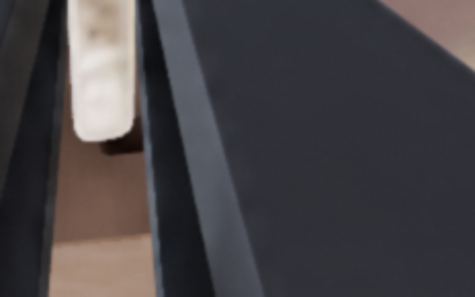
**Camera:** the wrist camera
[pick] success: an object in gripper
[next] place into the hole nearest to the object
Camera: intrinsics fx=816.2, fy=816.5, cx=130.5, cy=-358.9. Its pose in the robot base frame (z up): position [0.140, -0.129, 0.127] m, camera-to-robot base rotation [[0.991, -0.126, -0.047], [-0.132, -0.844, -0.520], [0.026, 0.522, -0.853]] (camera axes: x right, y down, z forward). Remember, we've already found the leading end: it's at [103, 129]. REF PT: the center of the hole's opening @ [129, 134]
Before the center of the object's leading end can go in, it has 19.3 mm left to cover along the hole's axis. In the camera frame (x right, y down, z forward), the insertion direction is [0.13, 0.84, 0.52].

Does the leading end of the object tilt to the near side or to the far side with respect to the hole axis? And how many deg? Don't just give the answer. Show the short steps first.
If it were straight, the object would be seen about 29° from end-on
It's seen about 30° from end-on
Its rear end leans 30 - 29 = 1° to the far side, so its leading end points to the near side
So: 1° to the near side
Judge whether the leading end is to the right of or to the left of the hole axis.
left
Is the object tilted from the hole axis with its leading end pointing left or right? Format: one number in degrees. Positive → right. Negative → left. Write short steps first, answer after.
Leading end at [103, 129]
20 mm back along its center line: [101, 38]
If it were straight, that would be at [80, 46]
The difference has a component of 22.2 px right
At about 7.86 px/mm, that's 22.2 / 7.86 = 2.8 mm
Its rear end leans asin(2.8 / 20) = 8° that way, so its leading end points left
So: -8
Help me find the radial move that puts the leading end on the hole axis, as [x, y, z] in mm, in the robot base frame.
[1.4, 0.0, -9.0]
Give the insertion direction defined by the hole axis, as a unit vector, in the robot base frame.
[0.00, -1.00, 0.00]
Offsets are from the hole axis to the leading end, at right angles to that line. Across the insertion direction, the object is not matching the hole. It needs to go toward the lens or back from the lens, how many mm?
Back from the lens, 8.3 mm.
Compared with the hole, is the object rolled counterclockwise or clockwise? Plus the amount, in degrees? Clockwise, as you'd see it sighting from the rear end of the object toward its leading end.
7° counterclockwise
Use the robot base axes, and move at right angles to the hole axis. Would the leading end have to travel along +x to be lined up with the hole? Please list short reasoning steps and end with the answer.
Move right ≈ 3.6 mm, along [0.97, 0.00, -0.25]
Move to the far side ≈ 8.3 mm, along [-0.25, 0.00, -0.97]
x: 3.6 × 0.97 + 8.3 × -0.25 = 1.4 mm
So: yes
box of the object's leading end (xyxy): [77, 113, 130, 145]
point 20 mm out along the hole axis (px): [112, 64]
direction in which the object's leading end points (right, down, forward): [0.00, 0.88, 0.48]
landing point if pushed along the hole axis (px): [122, 196]
